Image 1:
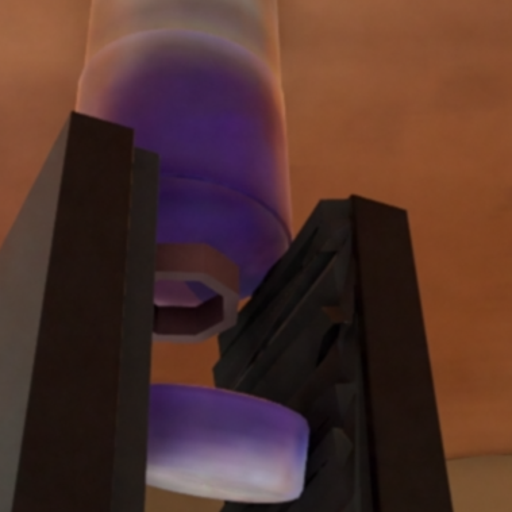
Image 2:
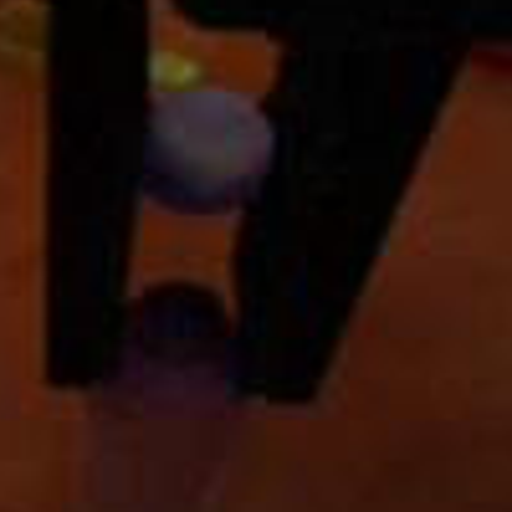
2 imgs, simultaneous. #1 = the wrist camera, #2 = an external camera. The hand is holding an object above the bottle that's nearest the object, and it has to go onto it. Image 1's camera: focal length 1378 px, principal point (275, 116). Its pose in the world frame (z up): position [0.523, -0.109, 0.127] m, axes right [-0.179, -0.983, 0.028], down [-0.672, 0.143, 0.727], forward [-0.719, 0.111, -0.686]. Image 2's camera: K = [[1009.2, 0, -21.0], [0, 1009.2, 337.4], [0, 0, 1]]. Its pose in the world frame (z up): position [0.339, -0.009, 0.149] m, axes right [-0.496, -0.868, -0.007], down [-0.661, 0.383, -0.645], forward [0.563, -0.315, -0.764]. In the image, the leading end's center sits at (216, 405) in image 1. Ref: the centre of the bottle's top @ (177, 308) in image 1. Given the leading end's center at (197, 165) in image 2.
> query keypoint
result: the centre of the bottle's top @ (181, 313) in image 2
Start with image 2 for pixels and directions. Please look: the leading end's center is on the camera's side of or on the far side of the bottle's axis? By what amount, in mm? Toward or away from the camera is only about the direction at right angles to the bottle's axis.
Far side, 11 mm
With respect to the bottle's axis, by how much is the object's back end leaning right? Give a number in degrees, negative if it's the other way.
3
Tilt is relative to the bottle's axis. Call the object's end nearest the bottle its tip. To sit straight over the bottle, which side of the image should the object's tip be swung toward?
Right
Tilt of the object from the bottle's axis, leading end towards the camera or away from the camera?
Away
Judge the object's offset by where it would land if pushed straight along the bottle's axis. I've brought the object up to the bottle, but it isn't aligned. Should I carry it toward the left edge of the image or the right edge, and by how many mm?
The right edge, 2 mm
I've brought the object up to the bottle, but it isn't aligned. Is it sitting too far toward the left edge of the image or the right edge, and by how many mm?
The left edge, 2 mm
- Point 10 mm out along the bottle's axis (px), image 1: (175, 390)
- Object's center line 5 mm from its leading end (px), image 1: (208, 460)
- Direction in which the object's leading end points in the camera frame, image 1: [0.13, -0.90, 0.41]
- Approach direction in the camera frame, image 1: [-0.03, -0.73, 0.69]
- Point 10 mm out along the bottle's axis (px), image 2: (191, 263)
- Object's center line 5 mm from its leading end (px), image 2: (202, 146)
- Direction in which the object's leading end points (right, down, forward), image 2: [0.05, 0.33, 0.94]
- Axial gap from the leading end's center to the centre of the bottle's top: 18 mm
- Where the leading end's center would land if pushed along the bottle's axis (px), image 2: (177, 259)
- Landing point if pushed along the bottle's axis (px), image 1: (216, 250)
